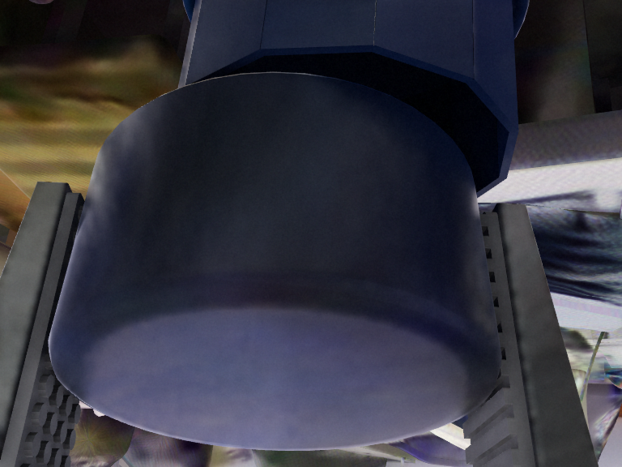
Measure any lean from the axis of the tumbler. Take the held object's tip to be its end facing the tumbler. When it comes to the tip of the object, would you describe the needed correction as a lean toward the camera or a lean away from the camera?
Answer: Toward
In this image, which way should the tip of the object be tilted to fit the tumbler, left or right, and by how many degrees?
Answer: Right, 3 degrees
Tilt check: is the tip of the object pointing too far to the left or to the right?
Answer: left
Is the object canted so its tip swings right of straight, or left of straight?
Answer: Left
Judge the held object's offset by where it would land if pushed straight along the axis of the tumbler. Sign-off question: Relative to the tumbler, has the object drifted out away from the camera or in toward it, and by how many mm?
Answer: Out away from the camera, 6.5 mm
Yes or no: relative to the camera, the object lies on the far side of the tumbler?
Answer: Yes
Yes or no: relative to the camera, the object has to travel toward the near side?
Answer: Yes
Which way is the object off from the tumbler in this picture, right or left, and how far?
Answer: Left, 8.8 mm
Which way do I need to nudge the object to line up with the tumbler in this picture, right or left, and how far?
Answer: Right, 8.8 mm
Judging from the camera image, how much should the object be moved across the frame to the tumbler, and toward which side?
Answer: 8.8 mm toward the right
